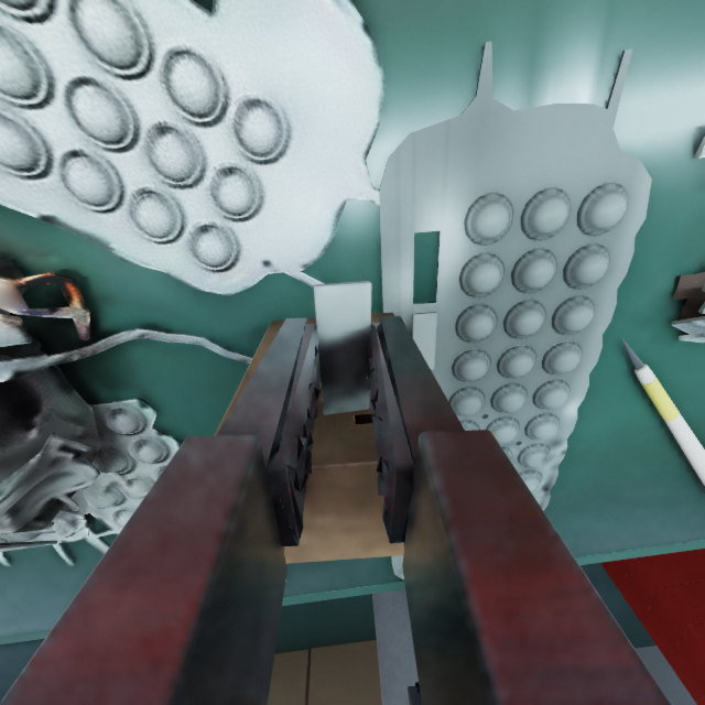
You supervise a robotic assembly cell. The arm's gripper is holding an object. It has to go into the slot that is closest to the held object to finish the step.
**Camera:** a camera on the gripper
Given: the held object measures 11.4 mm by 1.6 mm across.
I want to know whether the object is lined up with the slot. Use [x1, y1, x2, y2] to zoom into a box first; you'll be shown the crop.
[210, 220, 490, 500]
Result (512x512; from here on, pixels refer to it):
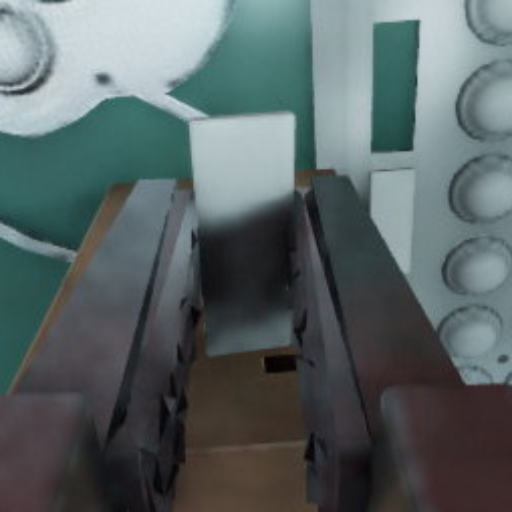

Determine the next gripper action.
Tilt the object's rear end 3 degrees left, pivoting on its leading end. Roll it 9 degrees clockwise, as seen from its rear end. Shift the object 8.2 mm right and 3.5 mm farther from the camera. Then push it straight in.

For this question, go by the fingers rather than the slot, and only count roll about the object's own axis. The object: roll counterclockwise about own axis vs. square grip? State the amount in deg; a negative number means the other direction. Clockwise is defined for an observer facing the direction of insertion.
10

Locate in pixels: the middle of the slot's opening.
[308, 361]

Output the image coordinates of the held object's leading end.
[248, 348]

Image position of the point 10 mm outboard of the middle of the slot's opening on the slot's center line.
[306, 304]

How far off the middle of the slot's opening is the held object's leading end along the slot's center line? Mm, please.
5.9 mm

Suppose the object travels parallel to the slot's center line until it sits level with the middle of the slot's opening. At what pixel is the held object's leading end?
[252, 381]
